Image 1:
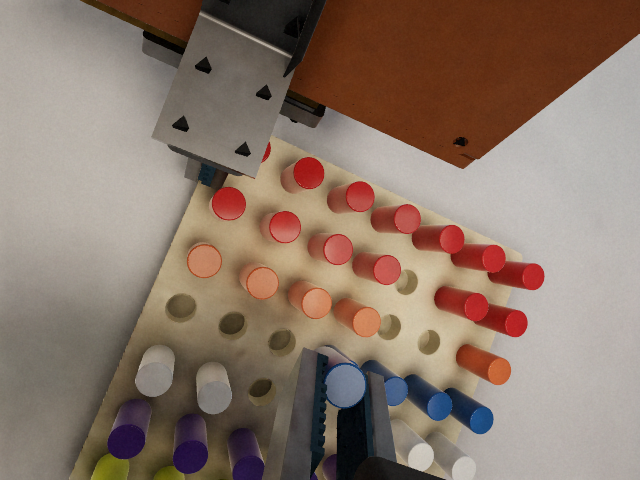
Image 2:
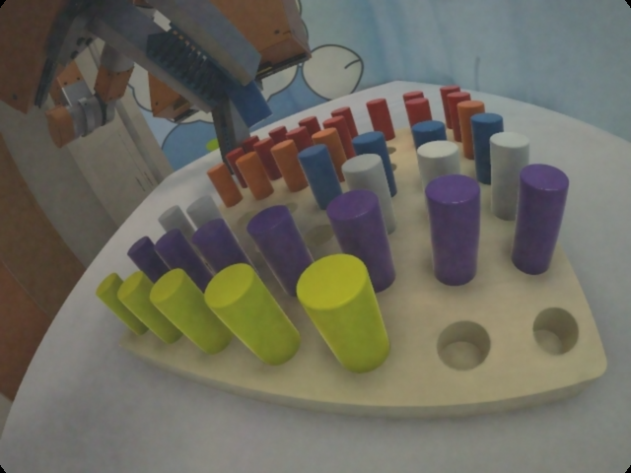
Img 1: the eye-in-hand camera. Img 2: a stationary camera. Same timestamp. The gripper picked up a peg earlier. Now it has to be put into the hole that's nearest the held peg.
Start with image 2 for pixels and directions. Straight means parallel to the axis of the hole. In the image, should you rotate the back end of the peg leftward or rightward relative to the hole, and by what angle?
Rightward, 5.7°

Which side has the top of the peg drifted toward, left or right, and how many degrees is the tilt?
Left, 5.7°

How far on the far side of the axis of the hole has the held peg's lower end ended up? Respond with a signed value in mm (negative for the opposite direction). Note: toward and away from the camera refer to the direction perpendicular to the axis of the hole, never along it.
1.7

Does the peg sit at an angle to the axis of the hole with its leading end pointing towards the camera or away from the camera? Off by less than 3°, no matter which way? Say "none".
Towards
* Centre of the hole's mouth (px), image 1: (282, 342)
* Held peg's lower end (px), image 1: (323, 364)
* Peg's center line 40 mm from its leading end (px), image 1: (344, 385)
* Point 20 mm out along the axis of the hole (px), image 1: (290, 353)
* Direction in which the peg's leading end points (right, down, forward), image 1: [-0.16, 0.10, 0.98]
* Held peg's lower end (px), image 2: (260, 121)
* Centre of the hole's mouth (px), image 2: (285, 210)
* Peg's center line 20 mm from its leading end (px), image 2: (240, 87)
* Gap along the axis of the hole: 48.5 mm
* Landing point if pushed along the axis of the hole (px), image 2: (297, 202)
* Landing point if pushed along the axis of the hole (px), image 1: (296, 336)
